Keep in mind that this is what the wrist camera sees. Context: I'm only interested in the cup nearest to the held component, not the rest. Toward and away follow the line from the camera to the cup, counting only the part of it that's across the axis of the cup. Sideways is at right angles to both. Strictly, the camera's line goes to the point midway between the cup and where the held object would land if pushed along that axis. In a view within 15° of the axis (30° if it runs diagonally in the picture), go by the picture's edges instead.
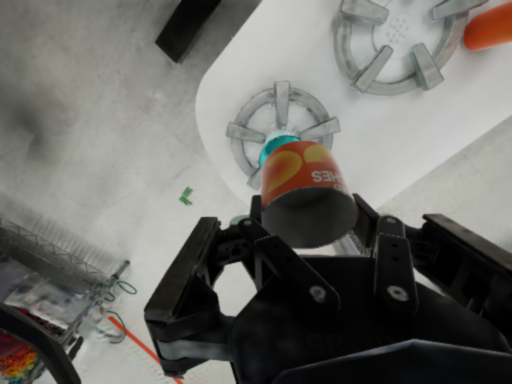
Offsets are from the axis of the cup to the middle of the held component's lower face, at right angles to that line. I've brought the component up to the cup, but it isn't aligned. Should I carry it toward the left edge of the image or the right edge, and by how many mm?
The left edge, 7.0 mm

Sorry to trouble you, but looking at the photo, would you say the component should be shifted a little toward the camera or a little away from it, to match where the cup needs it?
toward

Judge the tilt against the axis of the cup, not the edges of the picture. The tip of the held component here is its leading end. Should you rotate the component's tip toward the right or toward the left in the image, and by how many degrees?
Toward the left, 7°

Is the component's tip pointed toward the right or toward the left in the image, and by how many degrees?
Toward the right, 7°

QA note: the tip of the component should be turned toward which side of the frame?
Left

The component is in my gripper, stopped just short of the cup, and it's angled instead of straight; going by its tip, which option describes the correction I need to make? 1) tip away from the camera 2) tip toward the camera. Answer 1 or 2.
1

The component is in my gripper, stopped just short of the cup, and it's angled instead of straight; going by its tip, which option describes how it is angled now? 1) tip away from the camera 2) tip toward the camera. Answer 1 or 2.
2

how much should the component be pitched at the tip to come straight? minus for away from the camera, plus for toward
-17°
